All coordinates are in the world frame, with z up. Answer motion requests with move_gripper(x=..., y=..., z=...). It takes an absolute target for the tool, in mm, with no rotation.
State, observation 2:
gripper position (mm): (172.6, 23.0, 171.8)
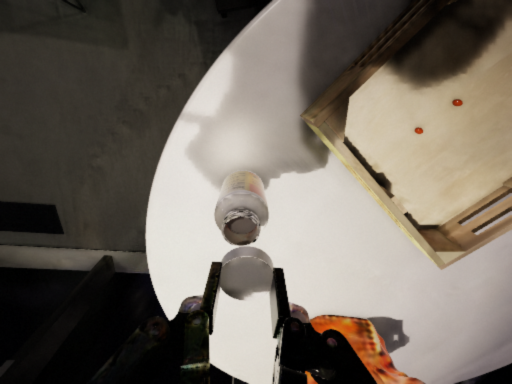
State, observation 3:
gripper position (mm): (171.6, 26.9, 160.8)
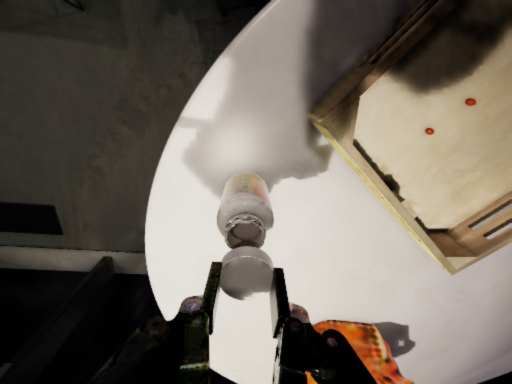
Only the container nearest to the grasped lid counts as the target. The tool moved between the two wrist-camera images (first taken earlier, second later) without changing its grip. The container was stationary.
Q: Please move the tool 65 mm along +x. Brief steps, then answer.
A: Now at (171.6, 26.9, 160.8)
Move by (65.0, 0.0, 0.0)
x: 171.6 + 65.0 = 236.6
y: 26.9 + 0.0 = 26.9
z: 160.8 + 0.0 = 160.8
Answer: move_gripper(x=236.6, y=26.9, z=160.8)

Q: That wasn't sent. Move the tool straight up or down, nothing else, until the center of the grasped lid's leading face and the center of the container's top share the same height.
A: move_gripper(x=171.6, y=26.9, z=130.4)
